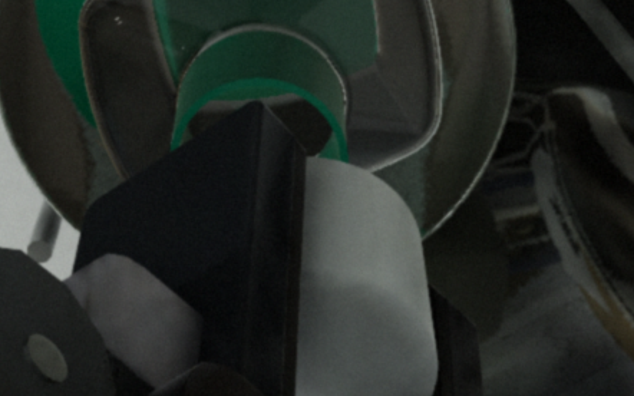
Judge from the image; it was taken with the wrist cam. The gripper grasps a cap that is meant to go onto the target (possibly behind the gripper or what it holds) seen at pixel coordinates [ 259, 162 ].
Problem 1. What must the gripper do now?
Swing the cap's tail end 8.4 deg closer to the camera, pivoting on its leading end. Shift the cap 4.4 mm left and 2.3 mm farther from the camera. Then slide it straight on.
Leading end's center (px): [301, 257]
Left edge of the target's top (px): [169, 162]
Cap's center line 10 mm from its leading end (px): [304, 322]
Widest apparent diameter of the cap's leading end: 241 px
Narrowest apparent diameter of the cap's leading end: 194 px
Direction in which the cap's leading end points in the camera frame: [-0.02, -0.61, 0.79]
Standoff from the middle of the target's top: 27.5 mm
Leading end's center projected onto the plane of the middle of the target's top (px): [297, 143]
